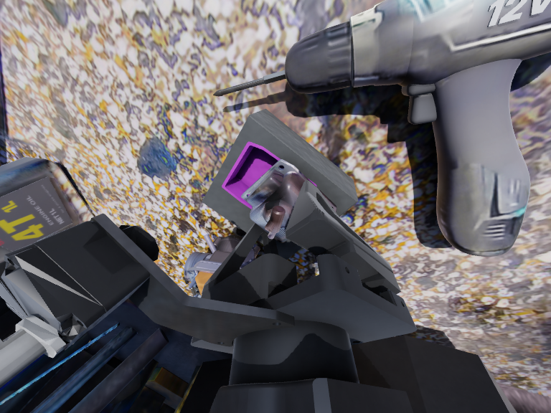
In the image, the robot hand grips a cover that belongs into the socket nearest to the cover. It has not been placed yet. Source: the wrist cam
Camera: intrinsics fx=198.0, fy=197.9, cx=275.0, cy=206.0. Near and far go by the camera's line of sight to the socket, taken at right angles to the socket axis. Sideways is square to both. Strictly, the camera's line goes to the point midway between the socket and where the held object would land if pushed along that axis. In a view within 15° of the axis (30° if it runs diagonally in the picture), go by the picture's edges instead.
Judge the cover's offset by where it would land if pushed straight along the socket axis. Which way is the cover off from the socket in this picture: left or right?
right
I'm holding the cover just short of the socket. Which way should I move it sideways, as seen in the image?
Left.
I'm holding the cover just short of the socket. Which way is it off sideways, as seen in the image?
Right.
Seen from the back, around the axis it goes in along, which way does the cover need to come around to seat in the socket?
Counterclockwise
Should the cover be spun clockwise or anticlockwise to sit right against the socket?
anticlockwise
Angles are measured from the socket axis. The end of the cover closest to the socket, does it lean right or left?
It leans left.
